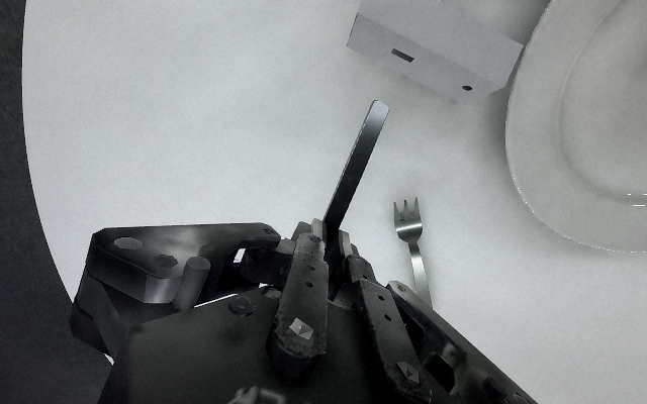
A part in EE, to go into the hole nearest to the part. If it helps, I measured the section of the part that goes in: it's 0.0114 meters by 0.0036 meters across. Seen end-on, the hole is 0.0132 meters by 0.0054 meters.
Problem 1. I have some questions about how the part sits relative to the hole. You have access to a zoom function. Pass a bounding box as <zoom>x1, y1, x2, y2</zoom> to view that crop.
<zoom>310, 20, 460, 170</zoom>
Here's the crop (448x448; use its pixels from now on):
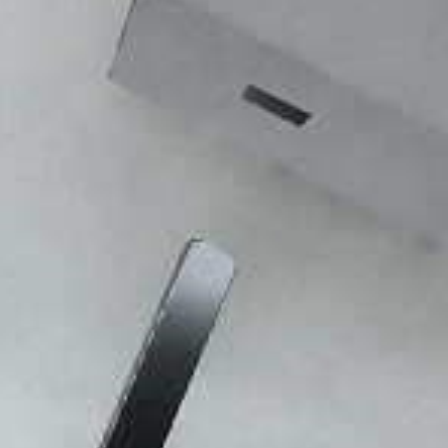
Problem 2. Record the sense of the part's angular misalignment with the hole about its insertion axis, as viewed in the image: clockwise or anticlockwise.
clockwise
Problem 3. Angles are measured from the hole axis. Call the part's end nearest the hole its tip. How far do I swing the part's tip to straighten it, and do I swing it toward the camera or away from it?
3°, toward the camera
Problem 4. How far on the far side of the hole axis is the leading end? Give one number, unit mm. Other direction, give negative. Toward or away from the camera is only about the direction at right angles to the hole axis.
3.7
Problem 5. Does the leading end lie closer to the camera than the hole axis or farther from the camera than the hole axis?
farther
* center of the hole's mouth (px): (275, 106)
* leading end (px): (213, 250)
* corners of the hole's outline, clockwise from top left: (249, 83), (312, 115), (300, 127), (239, 97)
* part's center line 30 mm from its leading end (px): (152, 391)
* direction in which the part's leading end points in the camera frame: [0.40, -0.92, 0.00]
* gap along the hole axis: 27.7 mm
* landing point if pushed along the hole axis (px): (271, 116)
